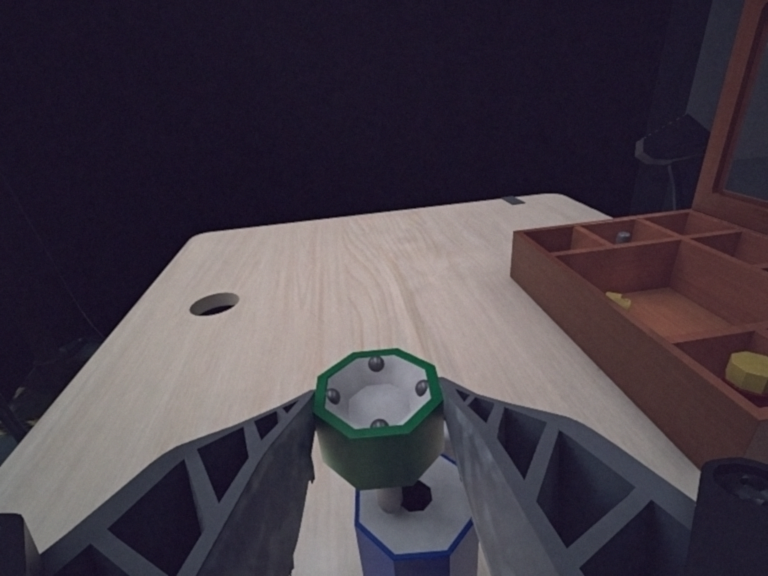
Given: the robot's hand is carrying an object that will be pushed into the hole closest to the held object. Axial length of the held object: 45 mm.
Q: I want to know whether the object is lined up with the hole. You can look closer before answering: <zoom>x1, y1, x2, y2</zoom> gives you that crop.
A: <zoom>320, 416, 480, 576</zoom>
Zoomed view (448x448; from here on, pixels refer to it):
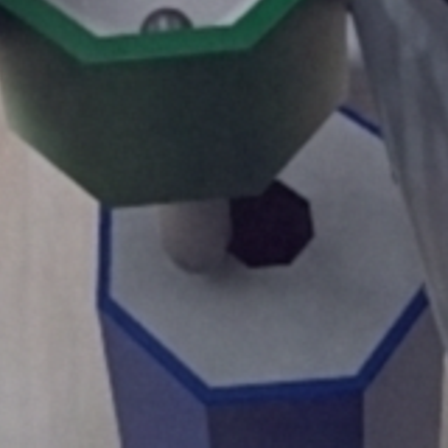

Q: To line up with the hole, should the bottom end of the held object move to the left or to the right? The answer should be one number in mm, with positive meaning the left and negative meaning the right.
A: -7.4

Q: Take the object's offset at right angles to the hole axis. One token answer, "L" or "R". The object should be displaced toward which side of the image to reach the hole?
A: R

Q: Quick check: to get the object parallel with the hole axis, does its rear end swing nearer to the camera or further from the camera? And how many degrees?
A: further, 1°

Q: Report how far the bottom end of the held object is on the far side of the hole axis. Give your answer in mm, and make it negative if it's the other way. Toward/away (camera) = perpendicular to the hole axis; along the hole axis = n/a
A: -3.4

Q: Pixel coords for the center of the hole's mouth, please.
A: [265, 222]

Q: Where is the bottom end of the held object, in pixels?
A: [196, 249]

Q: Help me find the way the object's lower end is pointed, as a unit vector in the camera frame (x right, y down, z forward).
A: [0.08, 0.88, 0.47]

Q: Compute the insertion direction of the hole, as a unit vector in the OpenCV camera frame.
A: [0.08, 0.89, 0.46]

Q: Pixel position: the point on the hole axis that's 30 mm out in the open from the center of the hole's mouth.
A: [252, 16]

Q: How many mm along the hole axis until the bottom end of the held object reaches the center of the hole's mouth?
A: 1.3 mm

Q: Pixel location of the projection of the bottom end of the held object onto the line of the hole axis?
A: [264, 214]

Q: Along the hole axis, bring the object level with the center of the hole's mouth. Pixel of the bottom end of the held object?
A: [197, 257]
